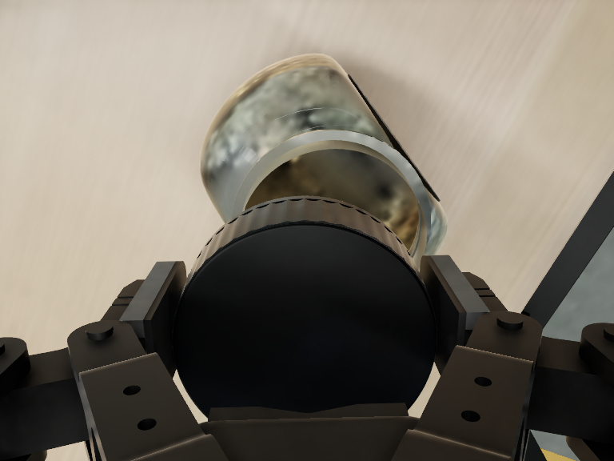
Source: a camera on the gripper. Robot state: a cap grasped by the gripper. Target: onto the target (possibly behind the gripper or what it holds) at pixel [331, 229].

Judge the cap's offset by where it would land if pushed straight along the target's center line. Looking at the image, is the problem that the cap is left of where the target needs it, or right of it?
It's left of it.
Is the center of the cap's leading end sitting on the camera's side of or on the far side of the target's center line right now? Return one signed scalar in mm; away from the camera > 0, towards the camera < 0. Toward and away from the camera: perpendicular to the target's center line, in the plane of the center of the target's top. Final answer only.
10
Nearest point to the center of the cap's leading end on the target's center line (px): [339, 272]
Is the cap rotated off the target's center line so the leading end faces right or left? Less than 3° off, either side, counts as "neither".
neither
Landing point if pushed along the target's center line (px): [302, 261]
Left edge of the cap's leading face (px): [187, 321]
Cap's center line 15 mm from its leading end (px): [305, 337]
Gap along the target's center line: 30 mm
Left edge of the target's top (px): [231, 239]
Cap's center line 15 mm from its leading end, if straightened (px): [305, 340]
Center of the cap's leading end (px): [304, 309]
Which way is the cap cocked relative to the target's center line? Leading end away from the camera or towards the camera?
Away
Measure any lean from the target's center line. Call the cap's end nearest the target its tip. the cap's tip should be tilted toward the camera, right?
yes
